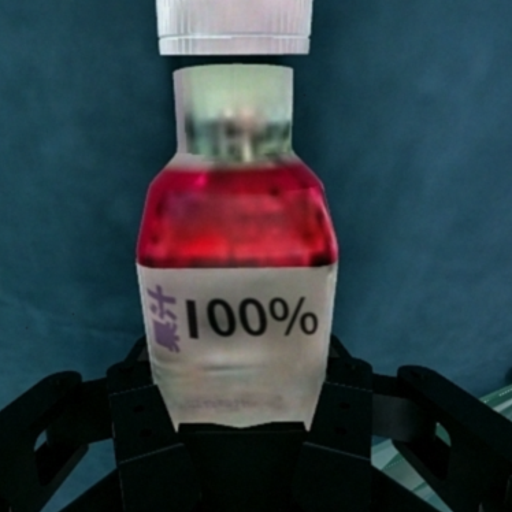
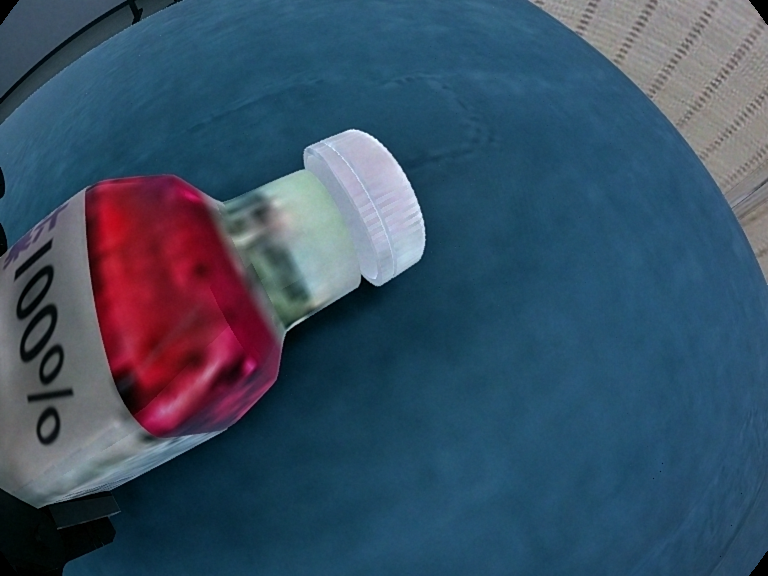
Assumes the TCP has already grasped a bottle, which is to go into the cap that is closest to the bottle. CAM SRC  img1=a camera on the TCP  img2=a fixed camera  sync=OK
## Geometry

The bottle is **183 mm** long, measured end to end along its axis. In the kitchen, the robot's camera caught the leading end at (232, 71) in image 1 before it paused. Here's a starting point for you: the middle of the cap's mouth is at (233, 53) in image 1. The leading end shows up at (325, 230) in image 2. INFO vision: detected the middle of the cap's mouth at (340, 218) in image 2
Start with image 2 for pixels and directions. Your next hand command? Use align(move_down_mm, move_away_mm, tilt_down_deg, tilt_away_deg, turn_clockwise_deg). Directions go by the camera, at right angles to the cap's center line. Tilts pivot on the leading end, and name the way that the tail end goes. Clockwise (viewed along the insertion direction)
align(-0.9, -2.0, 2, 7, 0)
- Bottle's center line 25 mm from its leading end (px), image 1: (234, 163)
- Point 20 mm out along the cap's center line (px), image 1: (233, 132)
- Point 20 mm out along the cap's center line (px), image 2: (269, 257)
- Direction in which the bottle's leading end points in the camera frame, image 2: [0.81, -0.47, 0.34]
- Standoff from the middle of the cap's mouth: 4 mm
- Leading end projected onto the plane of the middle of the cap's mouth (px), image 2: (340, 222)
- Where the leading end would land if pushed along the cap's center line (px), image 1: (233, 53)
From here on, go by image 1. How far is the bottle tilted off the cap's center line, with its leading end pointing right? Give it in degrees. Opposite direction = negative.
-1
